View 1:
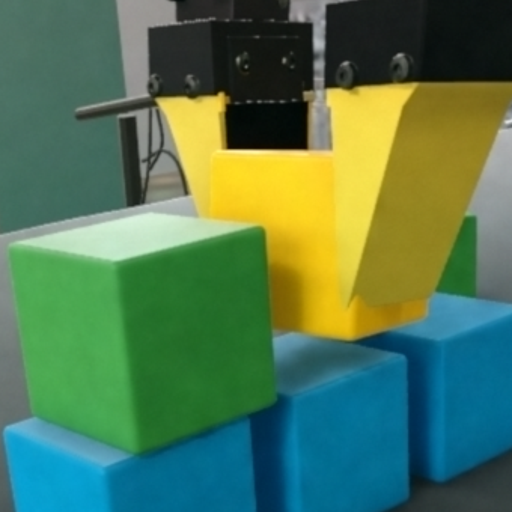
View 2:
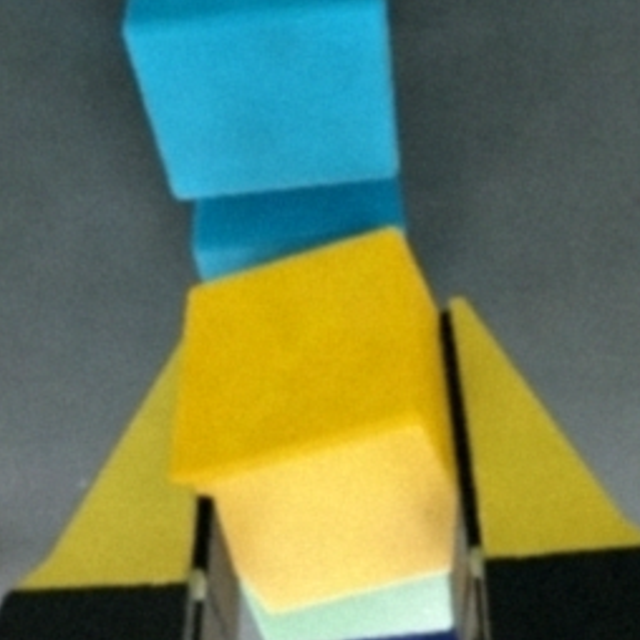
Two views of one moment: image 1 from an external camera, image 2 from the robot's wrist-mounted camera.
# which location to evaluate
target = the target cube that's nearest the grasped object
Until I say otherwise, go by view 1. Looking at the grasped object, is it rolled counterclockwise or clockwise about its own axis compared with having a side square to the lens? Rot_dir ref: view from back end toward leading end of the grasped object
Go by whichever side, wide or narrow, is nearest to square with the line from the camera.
Clockwise
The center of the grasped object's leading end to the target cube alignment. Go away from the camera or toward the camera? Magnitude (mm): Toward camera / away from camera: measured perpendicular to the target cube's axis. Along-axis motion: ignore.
Toward, 0.5 mm
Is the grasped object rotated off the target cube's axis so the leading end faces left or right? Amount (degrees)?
Left, 6 degrees
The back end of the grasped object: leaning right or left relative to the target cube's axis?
Right
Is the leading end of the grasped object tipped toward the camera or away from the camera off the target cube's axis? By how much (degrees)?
Toward, 6 degrees
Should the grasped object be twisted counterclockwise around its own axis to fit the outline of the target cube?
No
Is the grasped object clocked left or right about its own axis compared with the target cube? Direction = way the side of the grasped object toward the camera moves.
Right
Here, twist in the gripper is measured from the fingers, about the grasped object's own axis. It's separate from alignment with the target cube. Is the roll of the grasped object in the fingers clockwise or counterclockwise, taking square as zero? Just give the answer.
Counterclockwise
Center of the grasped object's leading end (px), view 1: (319, 320)
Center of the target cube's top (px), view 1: (294, 360)
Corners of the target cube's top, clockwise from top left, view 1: (180, 366), (295, 329), (410, 354), (292, 398)
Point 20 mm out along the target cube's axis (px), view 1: (288, 254)
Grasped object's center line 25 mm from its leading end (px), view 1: (326, 180)
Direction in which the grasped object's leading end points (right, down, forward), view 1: [-0.02, 0.96, 0.29]
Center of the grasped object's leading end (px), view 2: (330, 325)
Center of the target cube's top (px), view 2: (309, 300)
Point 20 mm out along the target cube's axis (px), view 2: (314, 426)
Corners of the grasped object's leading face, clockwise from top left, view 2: (187, 285), (397, 220), (462, 362), (273, 415)
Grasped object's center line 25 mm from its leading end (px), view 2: (337, 488)
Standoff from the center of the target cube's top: 7.3 mm
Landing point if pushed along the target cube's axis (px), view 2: (328, 282)
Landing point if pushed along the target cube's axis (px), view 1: (320, 358)
